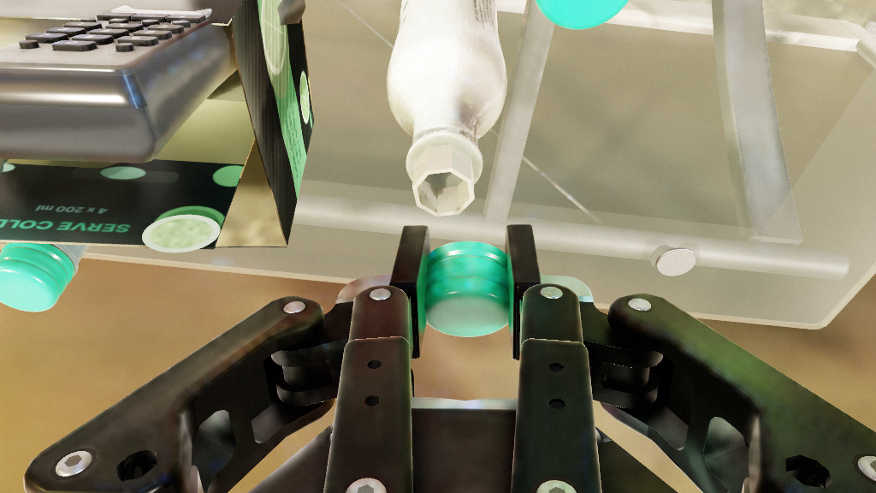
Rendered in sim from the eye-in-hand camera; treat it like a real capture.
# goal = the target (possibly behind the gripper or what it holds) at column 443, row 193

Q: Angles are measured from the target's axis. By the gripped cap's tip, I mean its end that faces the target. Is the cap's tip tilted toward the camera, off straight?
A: Yes.

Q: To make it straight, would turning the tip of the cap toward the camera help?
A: No

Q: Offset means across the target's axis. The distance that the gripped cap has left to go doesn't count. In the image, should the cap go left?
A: Yes

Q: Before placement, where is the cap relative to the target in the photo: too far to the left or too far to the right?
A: It's too far to the right.

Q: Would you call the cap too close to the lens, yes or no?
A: No

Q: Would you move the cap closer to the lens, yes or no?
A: Yes

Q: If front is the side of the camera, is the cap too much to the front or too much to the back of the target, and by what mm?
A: Too much to the back, 3 mm.
